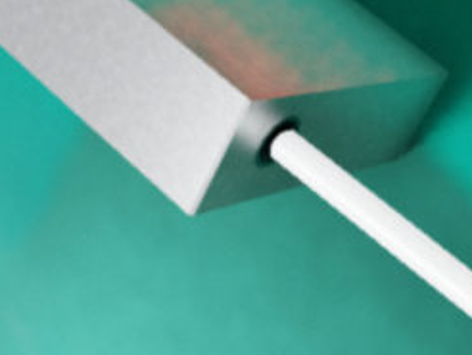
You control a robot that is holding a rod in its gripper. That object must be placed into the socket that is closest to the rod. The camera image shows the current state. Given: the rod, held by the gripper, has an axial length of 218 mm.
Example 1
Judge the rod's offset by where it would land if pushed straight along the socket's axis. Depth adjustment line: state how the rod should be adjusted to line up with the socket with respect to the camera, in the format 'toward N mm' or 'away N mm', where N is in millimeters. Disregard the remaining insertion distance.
away 2.5 mm
